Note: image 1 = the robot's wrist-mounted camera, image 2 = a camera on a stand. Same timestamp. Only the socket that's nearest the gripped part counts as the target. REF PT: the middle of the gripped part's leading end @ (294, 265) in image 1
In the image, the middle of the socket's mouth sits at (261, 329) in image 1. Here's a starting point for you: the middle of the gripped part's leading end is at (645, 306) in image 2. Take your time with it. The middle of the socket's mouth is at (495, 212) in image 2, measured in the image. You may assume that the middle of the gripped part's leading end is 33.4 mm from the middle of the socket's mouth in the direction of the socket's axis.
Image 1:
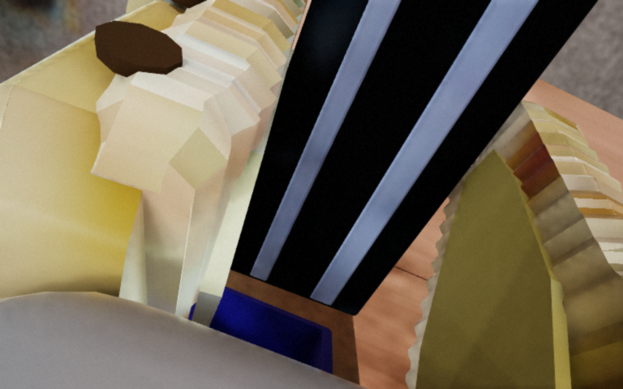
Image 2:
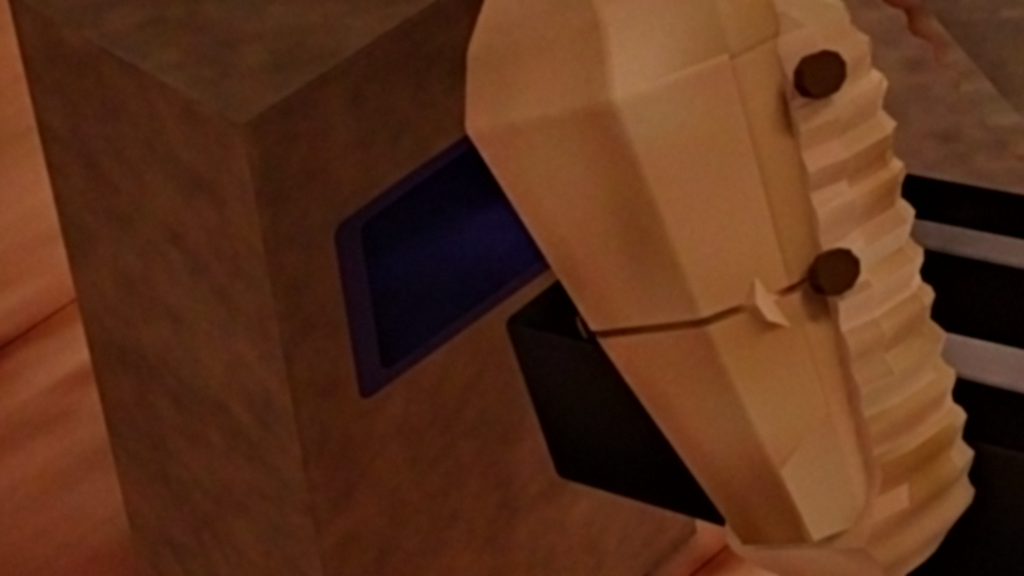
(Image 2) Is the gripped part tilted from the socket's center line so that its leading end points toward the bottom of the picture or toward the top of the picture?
Down
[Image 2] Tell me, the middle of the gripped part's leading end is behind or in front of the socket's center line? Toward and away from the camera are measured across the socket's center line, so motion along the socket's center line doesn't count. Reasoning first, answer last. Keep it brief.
Image 2: leading end at (645, 306), socket at (495, 212)
Image 1: leading end at (294, 265), socket at (261, 329)
Let g be the gap along the axis, d the offset away from image 2's camera, and s the offset downward in image 2
s ≈ 1.6 mm
In image 2 it looks 27.5 mm out along the axis: 0.8 g + 0.6 d = 27.5
In image 1 it looks 0.2 mm across the axis (right is positive): -0.75 d + 0.66 s = 0.2
Solving: g = 33.5 mm, d = 1.1 mm
=> Behind
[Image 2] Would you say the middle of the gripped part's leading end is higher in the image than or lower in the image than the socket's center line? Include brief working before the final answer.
Leading end at (645, 306), socket at (495, 212)
Gap along the axis ≈ 33.4 mm
Pushed straight in, it lands at (494, 223)
Its miss has a component of 9.6 px toward the bottom of the picture
Scale that way ≈ 6.19 px/mm
Offset = 9.6 / 6.19 = 1.6 mm
=> Lower
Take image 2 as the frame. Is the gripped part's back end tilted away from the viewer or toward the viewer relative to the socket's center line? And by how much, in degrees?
11 deg toward
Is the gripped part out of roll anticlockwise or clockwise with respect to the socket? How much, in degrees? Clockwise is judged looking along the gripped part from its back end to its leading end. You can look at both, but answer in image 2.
1 deg anticlockwise
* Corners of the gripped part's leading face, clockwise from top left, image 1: (241, 217), (358, 263), (355, 319), (217, 267)
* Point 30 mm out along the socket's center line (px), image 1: (289, 274)
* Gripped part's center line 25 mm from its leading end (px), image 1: (318, 221)
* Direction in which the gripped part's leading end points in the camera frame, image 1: [-0.36, 0.75, 0.56]
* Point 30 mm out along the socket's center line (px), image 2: (630, 287)
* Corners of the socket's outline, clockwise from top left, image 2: (358, 223), (607, 54), (620, 203), (382, 373)
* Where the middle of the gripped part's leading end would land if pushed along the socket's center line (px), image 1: (263, 327)
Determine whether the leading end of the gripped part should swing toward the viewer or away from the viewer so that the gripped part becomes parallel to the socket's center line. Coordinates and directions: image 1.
Toward
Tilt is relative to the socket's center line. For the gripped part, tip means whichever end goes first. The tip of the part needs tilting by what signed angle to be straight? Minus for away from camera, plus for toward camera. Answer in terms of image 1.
+16°
